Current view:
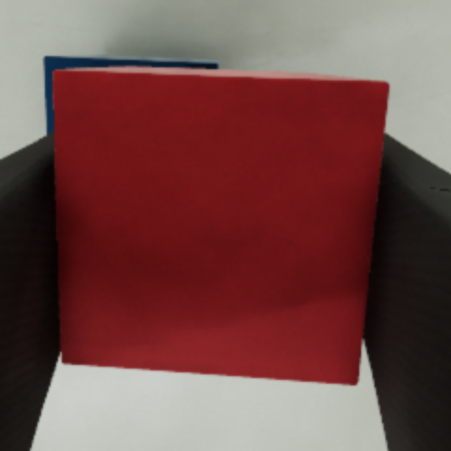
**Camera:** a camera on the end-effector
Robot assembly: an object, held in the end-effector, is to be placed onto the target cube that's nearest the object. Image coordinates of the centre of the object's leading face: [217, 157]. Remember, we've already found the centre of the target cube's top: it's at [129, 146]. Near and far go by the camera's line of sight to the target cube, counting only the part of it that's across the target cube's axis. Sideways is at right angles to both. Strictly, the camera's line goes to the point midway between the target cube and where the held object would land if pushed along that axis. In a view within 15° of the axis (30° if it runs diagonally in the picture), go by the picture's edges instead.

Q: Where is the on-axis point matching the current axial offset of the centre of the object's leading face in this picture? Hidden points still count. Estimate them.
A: [127, 147]
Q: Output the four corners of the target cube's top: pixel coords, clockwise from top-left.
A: [41, 55], [219, 62], [212, 231], [48, 221]
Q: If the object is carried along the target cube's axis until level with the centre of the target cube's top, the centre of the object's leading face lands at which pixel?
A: [217, 156]
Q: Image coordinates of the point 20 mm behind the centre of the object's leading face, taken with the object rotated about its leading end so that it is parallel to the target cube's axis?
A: [215, 181]
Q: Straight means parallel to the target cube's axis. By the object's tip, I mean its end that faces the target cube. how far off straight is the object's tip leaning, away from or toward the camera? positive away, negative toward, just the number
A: +2°
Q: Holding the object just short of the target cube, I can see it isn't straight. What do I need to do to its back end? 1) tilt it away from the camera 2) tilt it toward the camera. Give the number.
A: 1
